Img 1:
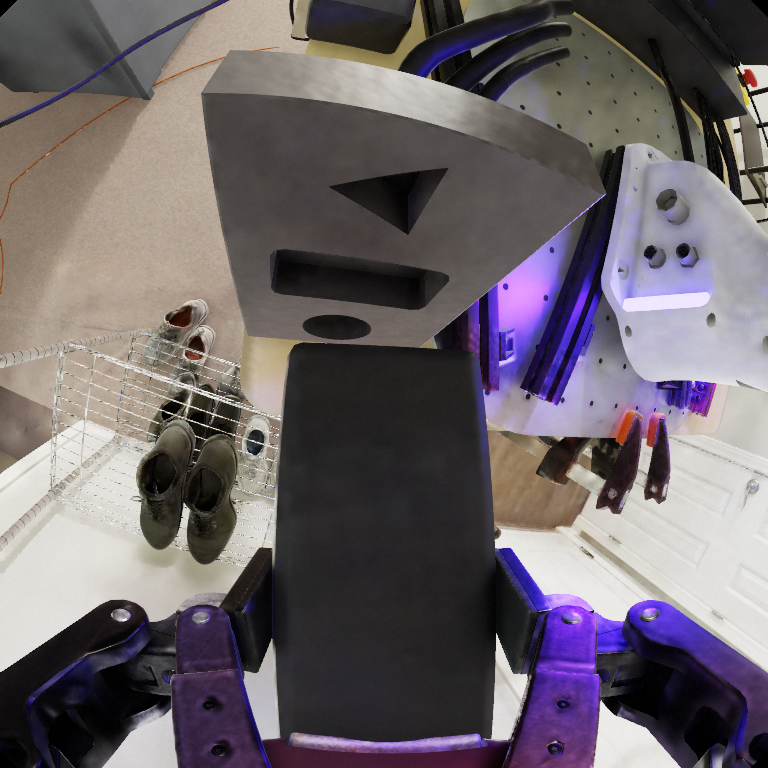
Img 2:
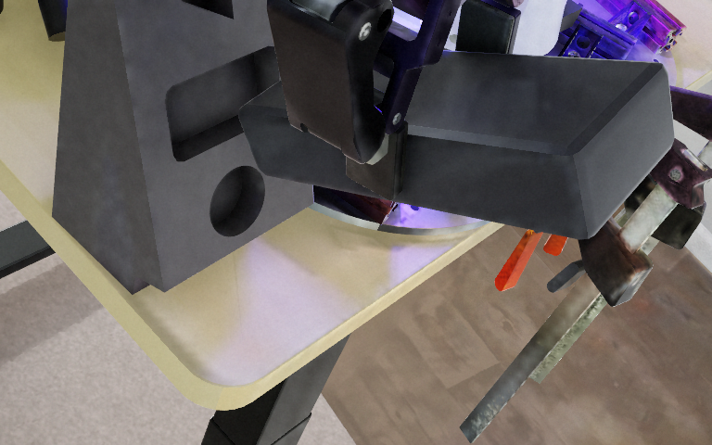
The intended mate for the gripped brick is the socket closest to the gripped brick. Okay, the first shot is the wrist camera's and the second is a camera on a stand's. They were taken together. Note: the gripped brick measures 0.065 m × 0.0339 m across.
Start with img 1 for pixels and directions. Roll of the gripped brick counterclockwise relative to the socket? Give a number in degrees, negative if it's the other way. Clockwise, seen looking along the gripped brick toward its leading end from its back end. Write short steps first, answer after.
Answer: Across its leading end, its midline runs from (296, 359) to (464, 367)
Matched to the socket, that would run from (296, 353) to (459, 372)
So it's rolled about 9° counterclockwise
Final answer: 9
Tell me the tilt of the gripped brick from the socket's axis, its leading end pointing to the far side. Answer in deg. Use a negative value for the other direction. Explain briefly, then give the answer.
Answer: If it were straight, the gripped brick would be seen about 74° from end-on
It's seen about 63° from end-on
Its back end leans 74 - 63 = 11° to the near side, so its leading end points to the far side
Final answer: 11
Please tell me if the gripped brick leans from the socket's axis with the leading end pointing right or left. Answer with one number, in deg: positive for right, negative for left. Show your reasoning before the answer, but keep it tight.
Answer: Leading end at (382, 363)
50 mm back along its center line: (382, 504)
If it were straight, that would be at (379, 503)
The difference has a component of 2.5 px right
At about 3.01 px/mm, that's 2.5 / 3.01 = 0.8 mm
Its back end leans asin(0.8 / 50) = 1° that way, so its leading end points left
Final answer: -1
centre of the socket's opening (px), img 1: (356, 282)
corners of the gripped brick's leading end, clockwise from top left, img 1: (292, 337), (477, 347), (453, 383), (300, 377)
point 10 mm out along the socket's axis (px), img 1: (354, 305)
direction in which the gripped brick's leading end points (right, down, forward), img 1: [0.00, -0.92, 0.40]
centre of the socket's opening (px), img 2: (227, 102)
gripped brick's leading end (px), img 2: (295, 107)
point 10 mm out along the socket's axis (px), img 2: (242, 108)
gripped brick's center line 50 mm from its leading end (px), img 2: (379, 117)
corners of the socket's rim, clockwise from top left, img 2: (163, 89), (276, 42), (282, 113), (174, 166)
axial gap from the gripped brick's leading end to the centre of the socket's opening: 32.6 mm
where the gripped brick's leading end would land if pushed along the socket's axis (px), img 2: (243, 89)
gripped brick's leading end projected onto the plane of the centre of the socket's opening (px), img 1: (384, 283)
